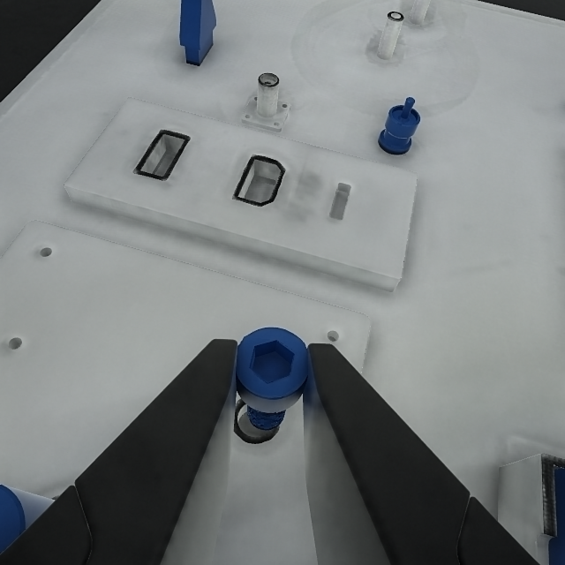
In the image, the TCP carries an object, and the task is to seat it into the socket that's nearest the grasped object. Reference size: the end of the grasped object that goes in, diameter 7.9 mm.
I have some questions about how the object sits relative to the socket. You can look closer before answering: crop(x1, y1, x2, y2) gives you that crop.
crop(170, 350, 320, 500)
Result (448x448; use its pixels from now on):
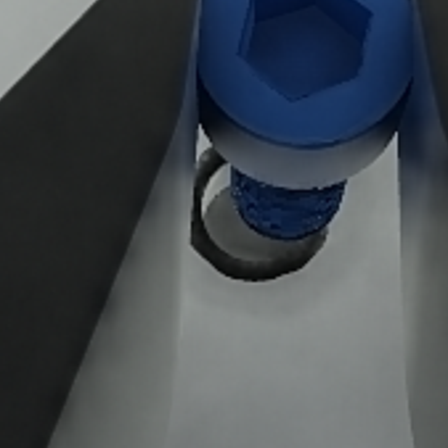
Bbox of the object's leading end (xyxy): [231, 131, 343, 242]
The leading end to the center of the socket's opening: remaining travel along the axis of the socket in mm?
Can't tell exactly from nearly end-on: about 15 to 28 mm. A look from the side would help.
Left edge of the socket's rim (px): (201, 204)
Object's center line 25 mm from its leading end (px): (303, 52)
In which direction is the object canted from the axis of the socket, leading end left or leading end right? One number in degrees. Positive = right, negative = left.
1
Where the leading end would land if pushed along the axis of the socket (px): (272, 255)
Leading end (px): (287, 185)
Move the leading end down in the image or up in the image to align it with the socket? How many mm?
Up, 4.1 mm
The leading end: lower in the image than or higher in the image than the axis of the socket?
Lower
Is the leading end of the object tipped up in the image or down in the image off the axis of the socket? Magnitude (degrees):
Down, 1°
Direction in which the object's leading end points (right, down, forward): [-0.07, 0.54, 0.84]
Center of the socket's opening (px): (255, 205)
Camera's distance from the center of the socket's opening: 12.1 cm
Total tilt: 2°
